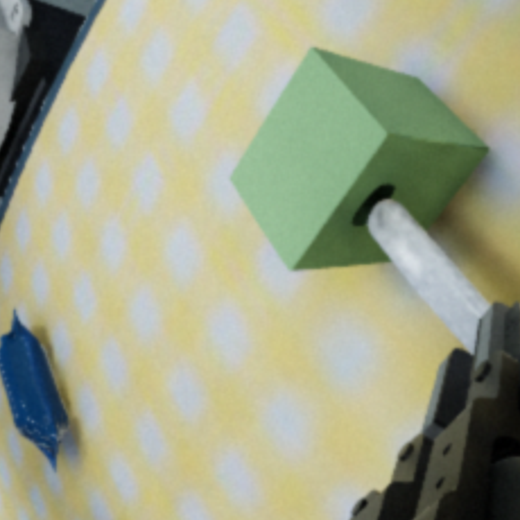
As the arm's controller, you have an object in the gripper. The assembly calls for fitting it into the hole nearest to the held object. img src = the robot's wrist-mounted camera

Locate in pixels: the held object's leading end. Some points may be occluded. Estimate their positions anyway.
x=376, y=206
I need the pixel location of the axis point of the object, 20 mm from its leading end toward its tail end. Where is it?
x=410, y=249
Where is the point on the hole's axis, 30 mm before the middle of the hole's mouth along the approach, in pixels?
x=428, y=271
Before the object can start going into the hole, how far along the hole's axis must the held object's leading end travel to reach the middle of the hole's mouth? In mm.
1 mm
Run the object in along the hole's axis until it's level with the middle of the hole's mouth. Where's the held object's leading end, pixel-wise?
x=374, y=204
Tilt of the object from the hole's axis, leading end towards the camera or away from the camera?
Away
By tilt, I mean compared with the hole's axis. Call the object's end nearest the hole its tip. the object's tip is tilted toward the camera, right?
no
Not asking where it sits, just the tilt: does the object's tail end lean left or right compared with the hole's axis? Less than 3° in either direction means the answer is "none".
none
